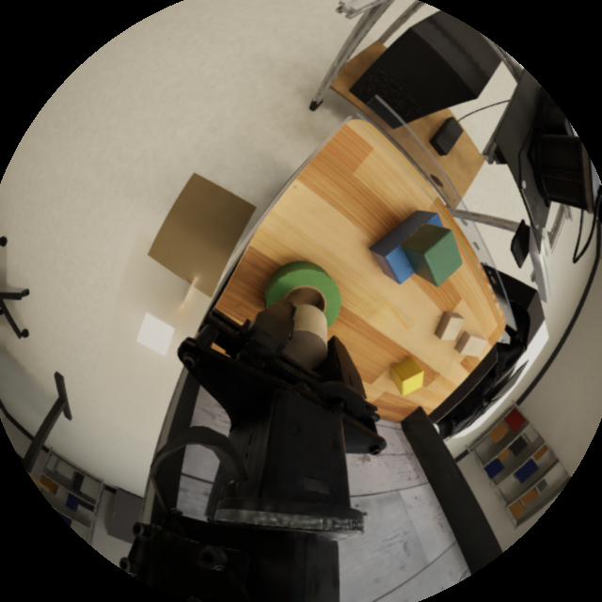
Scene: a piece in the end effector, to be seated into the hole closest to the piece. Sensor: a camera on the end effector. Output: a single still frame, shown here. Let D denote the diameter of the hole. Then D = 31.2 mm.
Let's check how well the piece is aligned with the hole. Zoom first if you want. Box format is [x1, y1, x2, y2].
[270, 240, 370, 340]
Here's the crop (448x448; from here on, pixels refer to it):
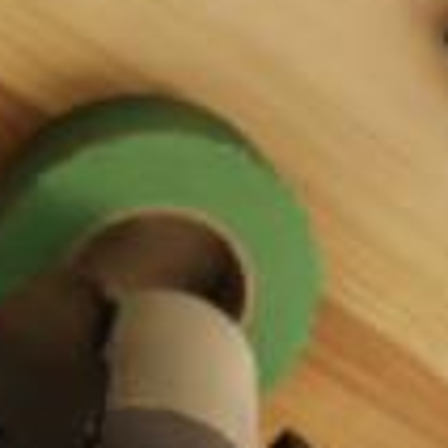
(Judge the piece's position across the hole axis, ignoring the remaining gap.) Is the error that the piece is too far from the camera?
Yes
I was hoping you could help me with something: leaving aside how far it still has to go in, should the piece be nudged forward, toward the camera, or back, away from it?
forward
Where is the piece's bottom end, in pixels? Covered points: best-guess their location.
(157, 375)
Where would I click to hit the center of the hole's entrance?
(153, 300)
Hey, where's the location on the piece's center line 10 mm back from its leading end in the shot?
(152, 412)
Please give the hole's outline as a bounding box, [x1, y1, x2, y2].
[59, 212, 245, 382]
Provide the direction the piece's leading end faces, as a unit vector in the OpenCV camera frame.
[0.08, -0.44, 0.90]
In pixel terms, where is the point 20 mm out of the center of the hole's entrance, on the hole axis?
(175, 361)
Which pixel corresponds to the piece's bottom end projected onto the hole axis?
(172, 354)
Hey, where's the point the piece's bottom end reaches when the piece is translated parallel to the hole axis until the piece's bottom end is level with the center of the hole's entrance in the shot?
(140, 320)
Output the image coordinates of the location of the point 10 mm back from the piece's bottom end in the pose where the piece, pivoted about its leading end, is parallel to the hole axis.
(169, 411)
